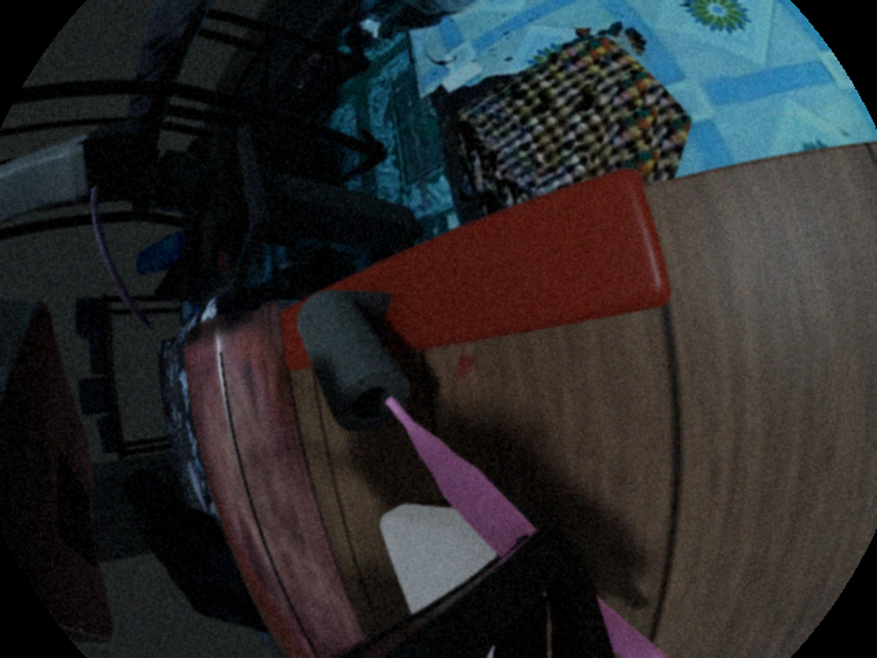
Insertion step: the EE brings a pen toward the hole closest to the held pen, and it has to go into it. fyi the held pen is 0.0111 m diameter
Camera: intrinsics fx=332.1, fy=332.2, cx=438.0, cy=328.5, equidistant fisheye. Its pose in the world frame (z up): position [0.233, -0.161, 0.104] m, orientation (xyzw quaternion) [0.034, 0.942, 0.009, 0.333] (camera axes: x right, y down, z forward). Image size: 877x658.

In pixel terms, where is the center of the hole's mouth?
[373, 403]
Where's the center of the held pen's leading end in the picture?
[389, 400]
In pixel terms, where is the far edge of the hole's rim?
[380, 414]
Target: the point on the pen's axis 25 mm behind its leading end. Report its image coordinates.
[448, 468]
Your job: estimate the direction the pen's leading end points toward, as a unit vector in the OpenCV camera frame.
[-0.64, -0.63, 0.44]
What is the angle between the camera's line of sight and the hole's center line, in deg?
52.5
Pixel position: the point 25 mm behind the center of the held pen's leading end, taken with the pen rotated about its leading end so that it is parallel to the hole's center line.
[435, 470]
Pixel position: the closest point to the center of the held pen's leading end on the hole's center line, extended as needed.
[379, 413]
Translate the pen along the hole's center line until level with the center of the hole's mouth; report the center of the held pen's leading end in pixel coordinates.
[383, 389]
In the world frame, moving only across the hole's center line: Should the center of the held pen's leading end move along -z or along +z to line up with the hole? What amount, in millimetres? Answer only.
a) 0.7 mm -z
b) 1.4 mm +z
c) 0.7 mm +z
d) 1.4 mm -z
b
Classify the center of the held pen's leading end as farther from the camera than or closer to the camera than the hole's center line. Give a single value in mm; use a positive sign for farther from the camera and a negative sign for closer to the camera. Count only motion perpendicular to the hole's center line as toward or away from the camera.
-3.2
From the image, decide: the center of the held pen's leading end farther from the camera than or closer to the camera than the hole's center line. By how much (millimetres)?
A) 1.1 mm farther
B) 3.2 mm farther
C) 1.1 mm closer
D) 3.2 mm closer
D
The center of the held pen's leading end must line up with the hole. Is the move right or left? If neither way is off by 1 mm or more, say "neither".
left
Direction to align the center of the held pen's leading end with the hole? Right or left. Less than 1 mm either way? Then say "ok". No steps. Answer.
left
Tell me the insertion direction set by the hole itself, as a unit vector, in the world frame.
[0.78, -0.58, -0.21]
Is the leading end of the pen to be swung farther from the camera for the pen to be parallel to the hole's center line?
yes
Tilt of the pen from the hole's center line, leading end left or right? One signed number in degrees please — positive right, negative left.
-7.0
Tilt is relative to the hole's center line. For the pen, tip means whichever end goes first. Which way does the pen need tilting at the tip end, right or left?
Right
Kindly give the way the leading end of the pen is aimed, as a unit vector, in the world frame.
[0.74, -0.67, 0.03]
